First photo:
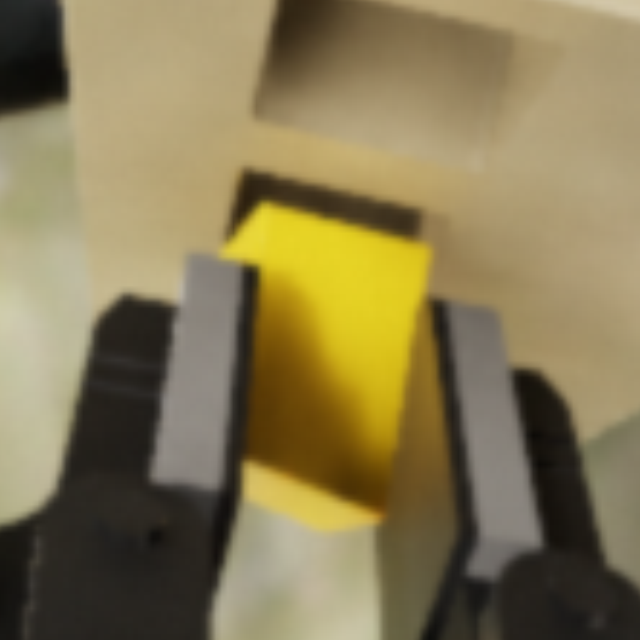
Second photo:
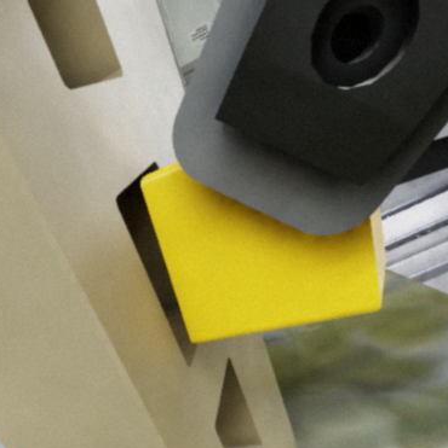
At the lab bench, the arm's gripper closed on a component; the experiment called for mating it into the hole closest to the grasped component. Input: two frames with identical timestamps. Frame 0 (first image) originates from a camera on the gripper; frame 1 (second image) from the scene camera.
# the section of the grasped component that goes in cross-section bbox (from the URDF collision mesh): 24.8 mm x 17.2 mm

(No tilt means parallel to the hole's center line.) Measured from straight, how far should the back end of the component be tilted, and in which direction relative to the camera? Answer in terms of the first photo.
2°, toward the camera

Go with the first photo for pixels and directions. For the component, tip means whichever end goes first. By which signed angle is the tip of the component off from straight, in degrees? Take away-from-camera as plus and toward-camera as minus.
-2°

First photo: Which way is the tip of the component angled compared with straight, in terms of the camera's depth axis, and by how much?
Toward the camera, 2°

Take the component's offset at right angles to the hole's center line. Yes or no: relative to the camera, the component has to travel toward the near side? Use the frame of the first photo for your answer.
No

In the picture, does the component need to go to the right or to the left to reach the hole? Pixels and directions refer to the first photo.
It needs to go to the right.
